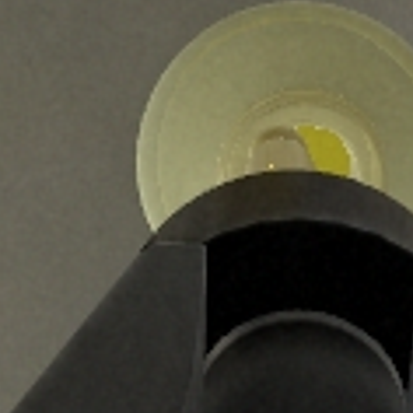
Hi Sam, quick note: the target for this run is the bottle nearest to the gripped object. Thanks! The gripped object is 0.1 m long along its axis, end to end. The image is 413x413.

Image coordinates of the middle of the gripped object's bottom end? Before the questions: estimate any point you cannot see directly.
[278, 148]

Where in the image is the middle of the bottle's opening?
[306, 179]

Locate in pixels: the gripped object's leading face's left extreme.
[251, 148]

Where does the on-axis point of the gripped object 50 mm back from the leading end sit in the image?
[288, 290]

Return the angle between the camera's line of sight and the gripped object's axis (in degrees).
12°

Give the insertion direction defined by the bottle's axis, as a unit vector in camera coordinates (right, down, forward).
[0.05, -0.05, 1.00]

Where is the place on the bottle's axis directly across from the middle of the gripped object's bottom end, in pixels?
[309, 185]

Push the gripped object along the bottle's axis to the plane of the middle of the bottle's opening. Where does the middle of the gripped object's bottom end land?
[276, 144]

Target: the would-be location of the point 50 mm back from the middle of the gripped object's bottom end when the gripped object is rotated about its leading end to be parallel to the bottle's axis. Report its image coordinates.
[293, 187]

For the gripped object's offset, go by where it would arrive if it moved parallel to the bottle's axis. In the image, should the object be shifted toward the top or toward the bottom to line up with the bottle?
Toward the bottom

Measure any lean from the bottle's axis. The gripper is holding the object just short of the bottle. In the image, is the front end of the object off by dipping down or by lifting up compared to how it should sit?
up

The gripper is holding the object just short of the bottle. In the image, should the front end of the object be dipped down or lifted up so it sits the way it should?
down

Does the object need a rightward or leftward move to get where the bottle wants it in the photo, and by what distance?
Rightward, 3.2 mm

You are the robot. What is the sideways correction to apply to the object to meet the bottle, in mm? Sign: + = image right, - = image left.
+3.2 mm
